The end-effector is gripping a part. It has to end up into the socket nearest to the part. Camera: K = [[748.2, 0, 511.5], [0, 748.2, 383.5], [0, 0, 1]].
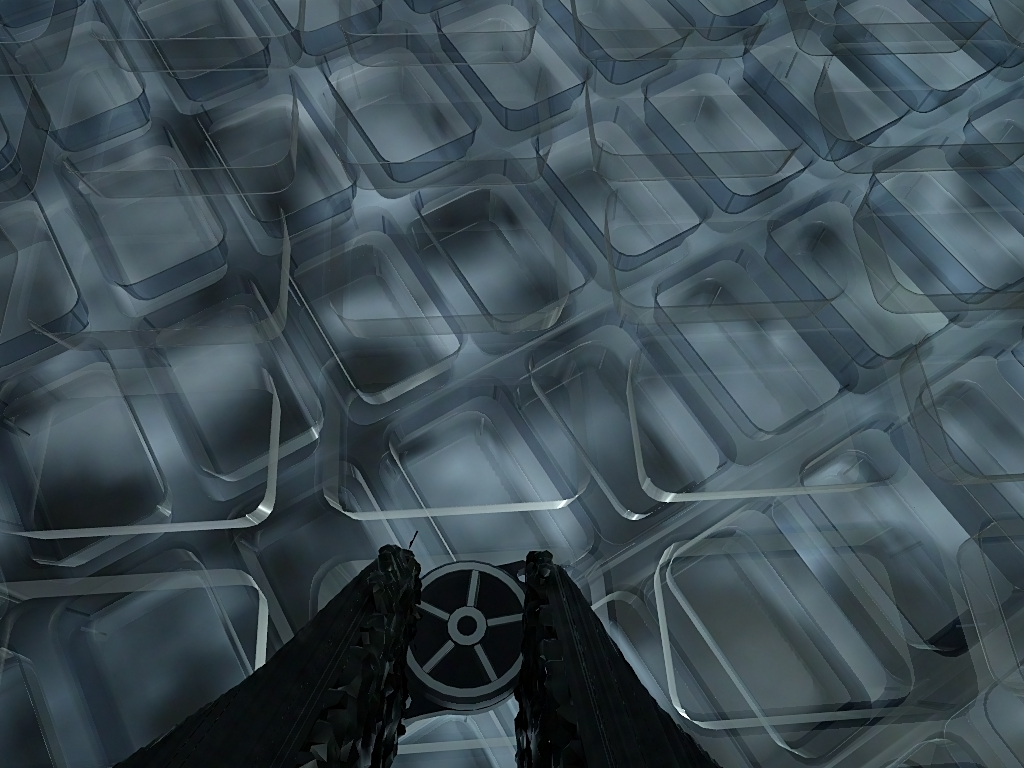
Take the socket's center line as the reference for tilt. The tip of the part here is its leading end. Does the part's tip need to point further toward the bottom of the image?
No
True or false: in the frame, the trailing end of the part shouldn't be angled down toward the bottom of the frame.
False
